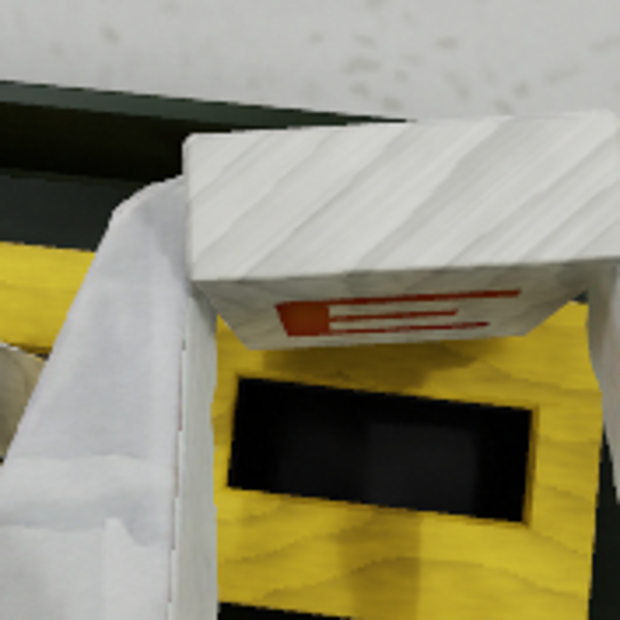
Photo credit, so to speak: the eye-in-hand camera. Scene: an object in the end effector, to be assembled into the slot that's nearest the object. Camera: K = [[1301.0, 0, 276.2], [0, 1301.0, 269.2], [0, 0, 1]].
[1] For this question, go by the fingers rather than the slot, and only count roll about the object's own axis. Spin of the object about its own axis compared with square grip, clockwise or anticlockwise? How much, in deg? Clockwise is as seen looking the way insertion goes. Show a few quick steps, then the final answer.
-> Across its leading end, its midline runs from (241,301) to (526,285)
Square in the fingers, that would run from (241,302) to (526,284)
So it's rolled about 0°
So: 0°
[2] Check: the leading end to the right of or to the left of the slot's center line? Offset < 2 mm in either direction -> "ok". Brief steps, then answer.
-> Leading end at (383,293), slot at (378,448)
Gap along the axis ≈ 3.1 mm
Pushed straight in, it lands at (382,297)
Its miss has a component of 5.9 px to the right
Scale that way ≈ 8.32 px/mm
Offset = 5.9 / 8.32 = 0.7 mm
So: ok
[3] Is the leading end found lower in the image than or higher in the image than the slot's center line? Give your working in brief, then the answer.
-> Leading end at (383,293), slot at (378,448)
Gap along the axis ≈ 3.1 mm
Pushed straight in, it lands at (382,297)
Its miss has a component of 150.9 px toward the top of the picture
Scale that way ≈ 8.29 px/mm
Offset = 150.9 / 8.29 = 18.2 mm
So: higher
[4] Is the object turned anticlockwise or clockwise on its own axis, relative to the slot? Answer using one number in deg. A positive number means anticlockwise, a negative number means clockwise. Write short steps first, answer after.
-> Across its leading end, its midline runs from (241,301) to (526,285)
Matched to the slot, that would run from (242,278) to (526,309)
So it's rolled about 9° anticlockwise
So: +9
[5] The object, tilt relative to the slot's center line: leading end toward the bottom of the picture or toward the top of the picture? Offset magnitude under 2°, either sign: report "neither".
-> neither
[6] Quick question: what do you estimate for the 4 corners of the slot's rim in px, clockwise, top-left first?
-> (235,371), (537,405), (526,527), (221,490)
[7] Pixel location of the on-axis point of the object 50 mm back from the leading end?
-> (401,210)
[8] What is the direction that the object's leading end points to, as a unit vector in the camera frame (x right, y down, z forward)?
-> [0.05, 0.15, 0.99]
